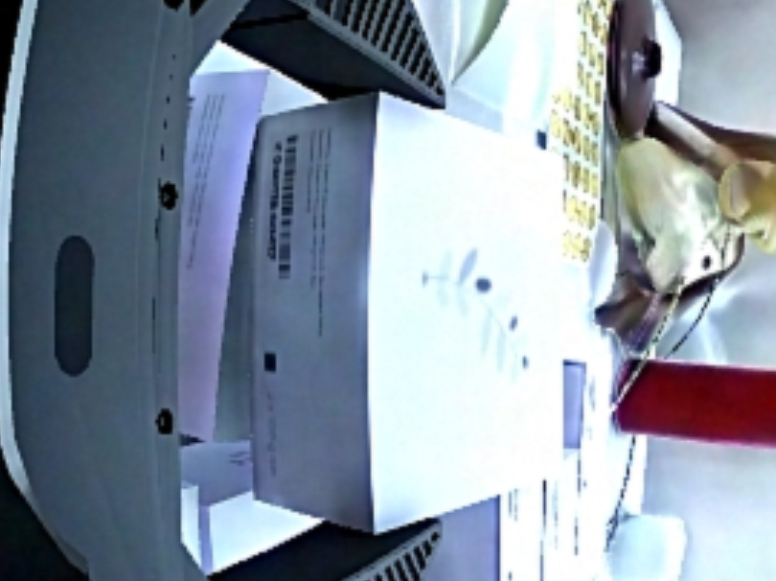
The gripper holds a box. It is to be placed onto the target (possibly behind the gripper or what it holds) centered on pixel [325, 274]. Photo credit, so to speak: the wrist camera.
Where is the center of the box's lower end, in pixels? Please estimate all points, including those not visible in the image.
x=361, y=311
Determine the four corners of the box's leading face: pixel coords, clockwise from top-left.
x=259, y=116, x=452, y=168, x=450, y=457, x=253, y=499
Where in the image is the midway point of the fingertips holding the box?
x=426, y=313
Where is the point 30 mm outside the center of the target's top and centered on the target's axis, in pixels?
x=405, y=283
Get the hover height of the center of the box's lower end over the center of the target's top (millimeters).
15
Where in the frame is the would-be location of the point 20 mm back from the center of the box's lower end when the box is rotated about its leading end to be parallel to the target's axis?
x=416, y=318
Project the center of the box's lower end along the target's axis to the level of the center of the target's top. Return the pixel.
x=324, y=306
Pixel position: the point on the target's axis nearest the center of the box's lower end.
x=362, y=278
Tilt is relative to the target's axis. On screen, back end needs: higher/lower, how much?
Lower, 4°
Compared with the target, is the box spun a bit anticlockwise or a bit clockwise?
anticlockwise
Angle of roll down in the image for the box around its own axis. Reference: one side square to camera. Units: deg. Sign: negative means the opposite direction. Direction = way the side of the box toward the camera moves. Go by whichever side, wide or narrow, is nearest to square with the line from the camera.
0
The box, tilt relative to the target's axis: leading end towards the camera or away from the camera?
Away
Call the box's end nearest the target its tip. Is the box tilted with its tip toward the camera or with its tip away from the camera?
It's tilted 12° with its tip away from the camera.
